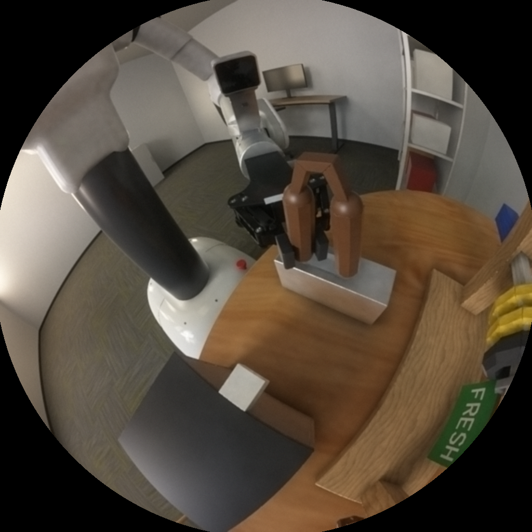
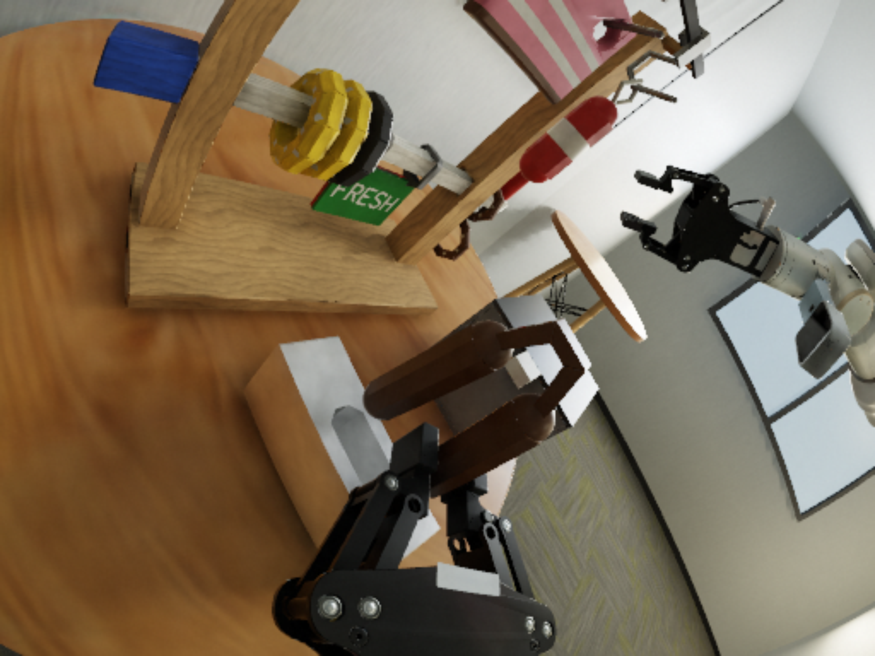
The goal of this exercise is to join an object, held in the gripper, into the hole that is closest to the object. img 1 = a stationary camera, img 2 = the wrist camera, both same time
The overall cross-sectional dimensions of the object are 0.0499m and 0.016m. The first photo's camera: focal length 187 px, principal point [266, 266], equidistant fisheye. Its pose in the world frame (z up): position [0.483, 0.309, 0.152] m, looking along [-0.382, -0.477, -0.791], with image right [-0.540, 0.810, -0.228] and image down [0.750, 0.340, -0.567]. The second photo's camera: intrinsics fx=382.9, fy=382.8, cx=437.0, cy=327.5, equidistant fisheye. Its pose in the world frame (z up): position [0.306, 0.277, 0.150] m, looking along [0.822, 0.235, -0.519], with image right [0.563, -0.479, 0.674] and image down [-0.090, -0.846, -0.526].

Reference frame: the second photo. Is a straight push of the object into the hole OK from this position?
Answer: No. Shift the object 3 mm toward the bottom of the picture and 8 mm toward the viewer. Then slide it straight in.
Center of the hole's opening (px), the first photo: [324, 261]
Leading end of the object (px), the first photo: [324, 265]
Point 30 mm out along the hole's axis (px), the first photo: [325, 234]
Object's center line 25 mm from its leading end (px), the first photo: [324, 242]
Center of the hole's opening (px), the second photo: [371, 464]
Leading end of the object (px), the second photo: [391, 445]
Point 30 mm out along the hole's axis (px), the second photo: [422, 438]
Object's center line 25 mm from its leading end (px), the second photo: [436, 422]
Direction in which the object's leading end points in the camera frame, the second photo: [-0.70, 0.51, 0.50]
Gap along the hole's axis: 7 mm
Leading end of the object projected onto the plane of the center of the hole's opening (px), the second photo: [381, 451]
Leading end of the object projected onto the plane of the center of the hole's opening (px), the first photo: [324, 270]
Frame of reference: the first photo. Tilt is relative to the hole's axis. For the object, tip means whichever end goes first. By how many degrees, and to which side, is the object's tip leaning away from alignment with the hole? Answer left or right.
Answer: 1.6 degrees, right
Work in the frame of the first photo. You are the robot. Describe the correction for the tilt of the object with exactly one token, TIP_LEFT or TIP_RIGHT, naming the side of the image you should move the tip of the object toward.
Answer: TIP_LEFT
